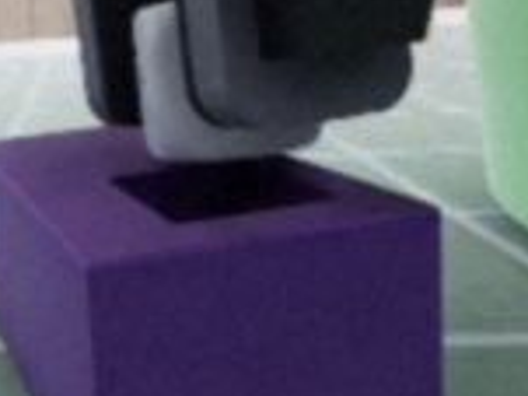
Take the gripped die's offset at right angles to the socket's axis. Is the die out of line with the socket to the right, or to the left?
right

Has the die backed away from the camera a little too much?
Yes

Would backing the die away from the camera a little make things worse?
Yes

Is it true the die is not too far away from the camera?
No

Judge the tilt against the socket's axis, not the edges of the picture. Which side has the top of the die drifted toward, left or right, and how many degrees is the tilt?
Left, 4.4°

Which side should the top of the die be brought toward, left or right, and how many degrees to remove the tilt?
Right, 4.4°

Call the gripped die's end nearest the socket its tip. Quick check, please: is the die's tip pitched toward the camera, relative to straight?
Yes
